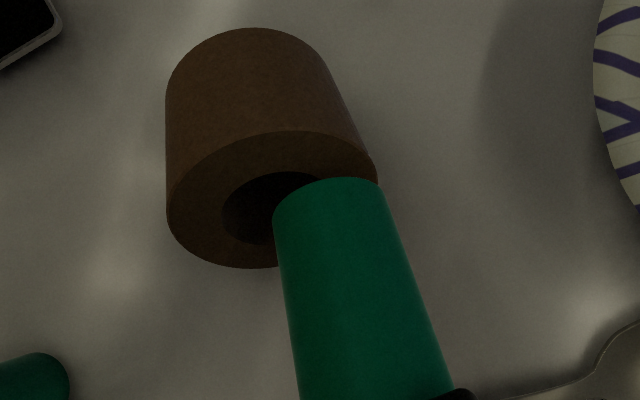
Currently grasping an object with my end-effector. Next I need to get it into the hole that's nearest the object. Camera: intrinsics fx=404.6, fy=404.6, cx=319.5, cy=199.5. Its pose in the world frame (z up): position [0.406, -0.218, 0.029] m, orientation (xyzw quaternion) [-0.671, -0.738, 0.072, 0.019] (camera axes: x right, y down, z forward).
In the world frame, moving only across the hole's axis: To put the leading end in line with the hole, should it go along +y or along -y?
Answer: -y
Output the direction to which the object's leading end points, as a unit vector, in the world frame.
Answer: [-0.84, -0.31, -0.44]
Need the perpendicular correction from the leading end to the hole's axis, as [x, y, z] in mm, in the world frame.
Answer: [5.9, -10.9, -1.5]
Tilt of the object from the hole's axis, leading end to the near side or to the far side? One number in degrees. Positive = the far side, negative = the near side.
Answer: -4
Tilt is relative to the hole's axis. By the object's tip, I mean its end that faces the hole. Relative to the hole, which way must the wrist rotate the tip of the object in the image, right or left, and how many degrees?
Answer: Left, 3 degrees
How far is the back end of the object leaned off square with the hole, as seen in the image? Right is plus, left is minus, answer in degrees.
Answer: -3°
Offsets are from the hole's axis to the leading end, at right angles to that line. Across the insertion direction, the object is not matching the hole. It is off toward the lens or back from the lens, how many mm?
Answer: Toward the lens, 3 mm.
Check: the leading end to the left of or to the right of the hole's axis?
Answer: right
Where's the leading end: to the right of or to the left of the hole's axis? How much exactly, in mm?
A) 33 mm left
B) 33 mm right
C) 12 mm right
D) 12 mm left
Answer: C
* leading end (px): [329, 212]
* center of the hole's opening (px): [278, 211]
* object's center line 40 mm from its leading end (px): [374, 386]
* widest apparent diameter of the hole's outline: 114 px
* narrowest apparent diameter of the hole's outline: 71 px
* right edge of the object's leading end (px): [385, 199]
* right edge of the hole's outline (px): [332, 196]
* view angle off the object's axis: 58°
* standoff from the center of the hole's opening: 7 mm
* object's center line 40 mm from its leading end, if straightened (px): [385, 379]
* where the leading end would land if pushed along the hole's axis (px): [322, 192]
